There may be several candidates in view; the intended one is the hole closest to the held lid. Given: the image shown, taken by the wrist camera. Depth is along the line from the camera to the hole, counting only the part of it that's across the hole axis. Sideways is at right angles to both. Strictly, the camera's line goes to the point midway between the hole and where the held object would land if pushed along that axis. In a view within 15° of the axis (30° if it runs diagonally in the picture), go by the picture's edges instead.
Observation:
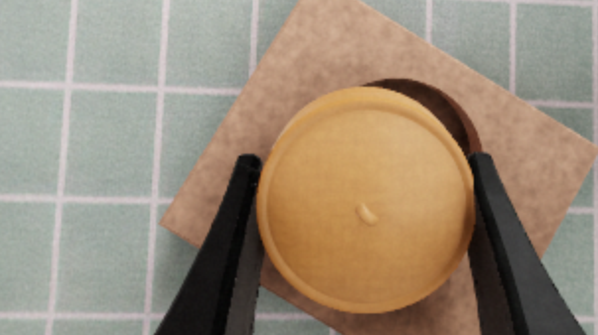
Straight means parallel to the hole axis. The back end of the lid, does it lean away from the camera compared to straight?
Yes
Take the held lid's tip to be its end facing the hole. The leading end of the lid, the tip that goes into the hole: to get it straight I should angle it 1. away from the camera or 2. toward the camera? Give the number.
1
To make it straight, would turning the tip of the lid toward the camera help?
No
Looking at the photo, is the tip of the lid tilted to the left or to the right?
To the right.
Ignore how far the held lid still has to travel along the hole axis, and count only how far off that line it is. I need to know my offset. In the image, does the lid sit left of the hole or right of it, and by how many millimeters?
Left of it, 12.1 mm
